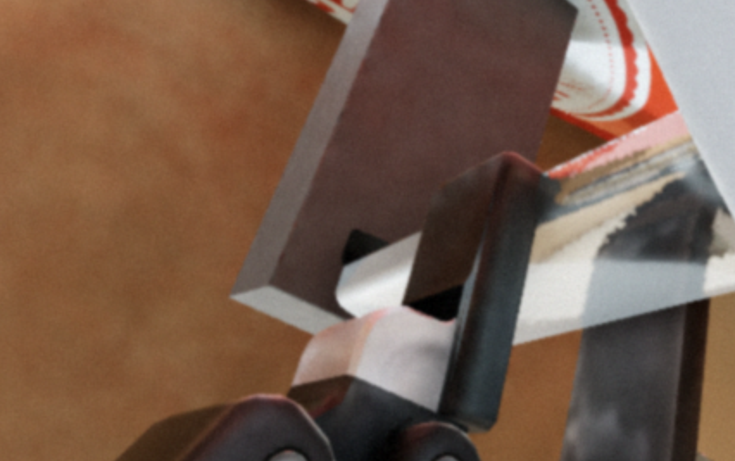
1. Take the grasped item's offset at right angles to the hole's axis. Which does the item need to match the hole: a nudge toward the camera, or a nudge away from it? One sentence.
It needs a nudge away from the camera.

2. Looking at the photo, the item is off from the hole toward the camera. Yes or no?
Yes

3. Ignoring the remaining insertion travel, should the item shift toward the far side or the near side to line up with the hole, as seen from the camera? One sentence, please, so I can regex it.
It should shift toward the far side.

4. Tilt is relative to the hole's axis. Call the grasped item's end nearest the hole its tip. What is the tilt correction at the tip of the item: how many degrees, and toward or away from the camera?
4° away from the camera

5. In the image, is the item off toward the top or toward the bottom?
Bottom

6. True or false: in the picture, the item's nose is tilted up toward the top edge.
False
